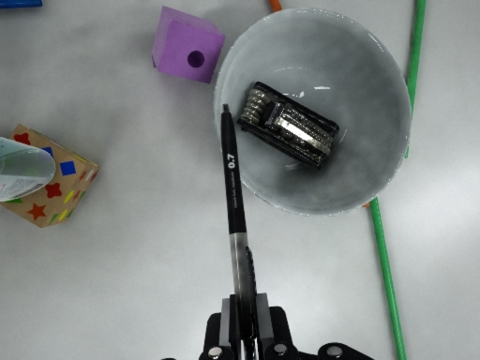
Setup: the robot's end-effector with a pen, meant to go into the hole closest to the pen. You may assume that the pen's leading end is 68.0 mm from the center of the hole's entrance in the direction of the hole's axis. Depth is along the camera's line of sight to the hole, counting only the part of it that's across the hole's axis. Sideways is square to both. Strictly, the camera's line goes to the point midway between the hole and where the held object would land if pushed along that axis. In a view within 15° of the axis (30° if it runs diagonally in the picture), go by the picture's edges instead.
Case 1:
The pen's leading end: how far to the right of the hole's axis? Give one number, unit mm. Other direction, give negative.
+1.3
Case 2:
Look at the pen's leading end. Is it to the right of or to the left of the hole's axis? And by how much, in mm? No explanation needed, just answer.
right, 1.3 mm
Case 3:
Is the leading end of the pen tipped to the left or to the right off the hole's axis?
right
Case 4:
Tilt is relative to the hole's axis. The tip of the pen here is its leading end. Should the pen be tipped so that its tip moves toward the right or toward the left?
Its tip should move toward the left.
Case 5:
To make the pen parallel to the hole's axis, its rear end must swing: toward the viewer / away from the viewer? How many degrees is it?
toward, 25°
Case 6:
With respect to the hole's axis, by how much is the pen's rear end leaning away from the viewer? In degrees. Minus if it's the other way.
+25
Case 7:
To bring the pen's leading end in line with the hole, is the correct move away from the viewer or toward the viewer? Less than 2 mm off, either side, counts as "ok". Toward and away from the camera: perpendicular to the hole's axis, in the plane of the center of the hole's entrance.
toward
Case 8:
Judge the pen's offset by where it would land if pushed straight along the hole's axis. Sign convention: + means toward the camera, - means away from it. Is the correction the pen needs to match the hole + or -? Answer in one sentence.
The correction is +.
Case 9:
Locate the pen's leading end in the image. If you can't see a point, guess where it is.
[225, 104]
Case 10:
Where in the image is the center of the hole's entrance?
[196, 59]
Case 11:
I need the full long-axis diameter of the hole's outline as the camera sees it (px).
17 px
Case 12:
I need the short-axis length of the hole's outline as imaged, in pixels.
17 px
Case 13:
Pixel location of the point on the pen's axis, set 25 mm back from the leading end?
[228, 142]
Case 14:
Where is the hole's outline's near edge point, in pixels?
[191, 52]
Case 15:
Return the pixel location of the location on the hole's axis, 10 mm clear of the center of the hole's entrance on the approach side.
[198, 64]
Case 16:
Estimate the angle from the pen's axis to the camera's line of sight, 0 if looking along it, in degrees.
58°
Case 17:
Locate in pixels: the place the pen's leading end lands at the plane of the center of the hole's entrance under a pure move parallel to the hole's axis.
[200, 63]
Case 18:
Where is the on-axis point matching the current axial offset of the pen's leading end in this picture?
[220, 100]
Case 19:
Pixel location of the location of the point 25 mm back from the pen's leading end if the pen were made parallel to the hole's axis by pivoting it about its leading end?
[237, 125]
